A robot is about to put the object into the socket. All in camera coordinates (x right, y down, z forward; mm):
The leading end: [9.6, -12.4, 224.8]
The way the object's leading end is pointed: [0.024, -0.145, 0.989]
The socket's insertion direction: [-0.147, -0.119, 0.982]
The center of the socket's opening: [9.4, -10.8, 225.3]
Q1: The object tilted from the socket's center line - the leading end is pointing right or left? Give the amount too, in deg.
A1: right, 10°
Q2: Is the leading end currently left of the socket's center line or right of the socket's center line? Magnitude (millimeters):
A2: right, 0.2 mm
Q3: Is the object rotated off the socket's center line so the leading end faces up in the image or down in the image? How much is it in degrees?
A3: up, 1°
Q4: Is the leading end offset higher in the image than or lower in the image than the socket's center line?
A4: higher
